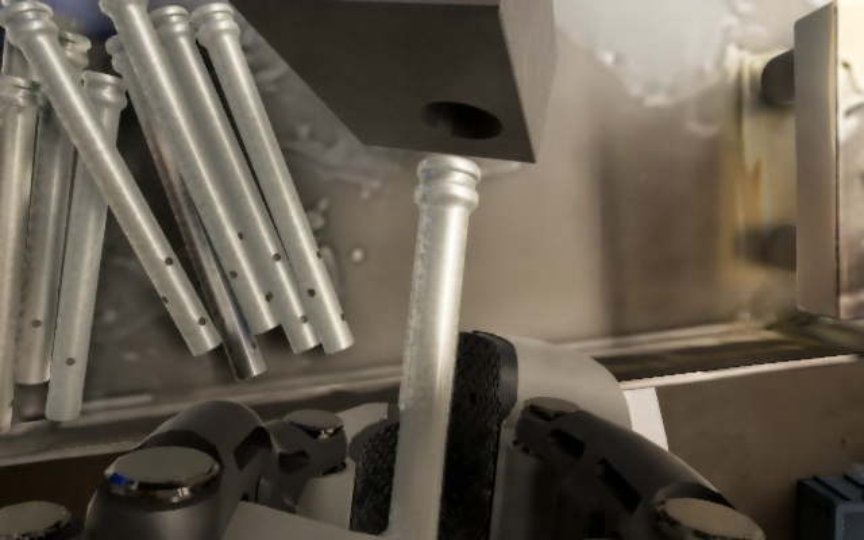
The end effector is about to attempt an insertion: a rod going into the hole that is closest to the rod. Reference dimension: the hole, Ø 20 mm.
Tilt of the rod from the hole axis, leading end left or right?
left
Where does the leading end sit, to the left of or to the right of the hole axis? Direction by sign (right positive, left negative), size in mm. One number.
-0.4
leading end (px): [449, 165]
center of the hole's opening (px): [461, 121]
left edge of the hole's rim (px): [419, 112]
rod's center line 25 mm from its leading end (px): [438, 271]
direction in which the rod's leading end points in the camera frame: [0.11, -0.98, 0.15]
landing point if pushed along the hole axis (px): [459, 120]
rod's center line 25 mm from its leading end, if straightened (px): [427, 269]
